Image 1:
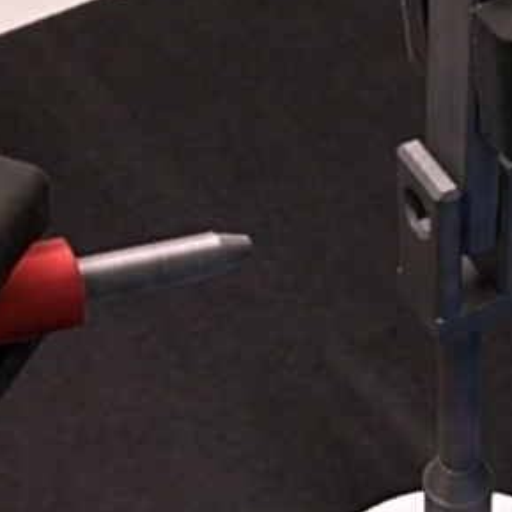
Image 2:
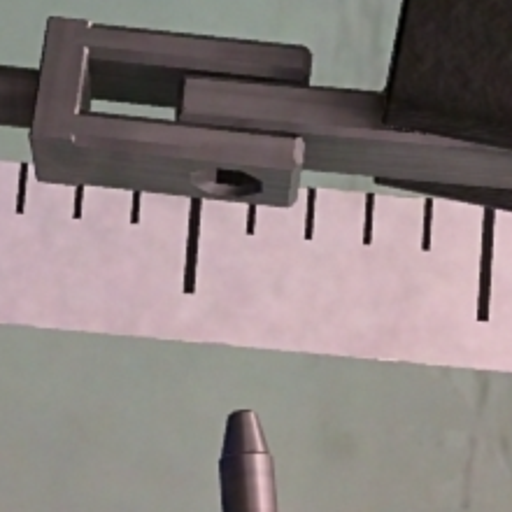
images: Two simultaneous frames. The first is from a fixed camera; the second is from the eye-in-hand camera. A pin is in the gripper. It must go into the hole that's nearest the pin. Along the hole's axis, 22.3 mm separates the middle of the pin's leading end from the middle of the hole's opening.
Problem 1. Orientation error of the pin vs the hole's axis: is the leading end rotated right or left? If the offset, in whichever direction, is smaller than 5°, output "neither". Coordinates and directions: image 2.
Left
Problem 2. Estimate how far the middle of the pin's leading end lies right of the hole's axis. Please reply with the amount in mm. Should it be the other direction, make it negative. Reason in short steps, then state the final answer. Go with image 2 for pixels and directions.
Leading end at (242, 412), hole at (226, 181)
Gap along the axis ≈ 22.3 mm
Pushed straight in, it lands at (265, 185)
Its miss has a component of 38.7 px right
Scale that way ≈ 10.43 px/mm
Offset = 38.7 / 10.43 = 3.7 mm
=> 3.7
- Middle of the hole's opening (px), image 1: (417, 212)
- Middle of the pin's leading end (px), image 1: (249, 246)
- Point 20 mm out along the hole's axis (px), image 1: (271, 264)
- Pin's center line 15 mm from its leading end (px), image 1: (128, 271)
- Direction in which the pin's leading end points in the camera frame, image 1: [0.83, -0.23, 0.51]
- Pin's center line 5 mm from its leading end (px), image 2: (246, 467)
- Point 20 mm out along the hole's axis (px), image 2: (204, 383)
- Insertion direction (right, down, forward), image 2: [0.14, -0.88, 0.46]
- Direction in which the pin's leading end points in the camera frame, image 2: [-0.04, -0.89, 0.46]
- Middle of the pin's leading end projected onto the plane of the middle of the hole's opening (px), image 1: (415, 189)
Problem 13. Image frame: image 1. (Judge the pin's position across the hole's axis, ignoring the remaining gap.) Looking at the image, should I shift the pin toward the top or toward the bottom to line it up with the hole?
Shift it toward the bottom of the image.
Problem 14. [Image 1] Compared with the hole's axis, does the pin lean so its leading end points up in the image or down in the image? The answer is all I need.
Down
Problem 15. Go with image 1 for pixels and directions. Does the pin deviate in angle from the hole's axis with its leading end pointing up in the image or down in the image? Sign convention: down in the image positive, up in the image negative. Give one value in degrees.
7
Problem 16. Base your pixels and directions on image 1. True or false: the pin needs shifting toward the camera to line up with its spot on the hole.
False
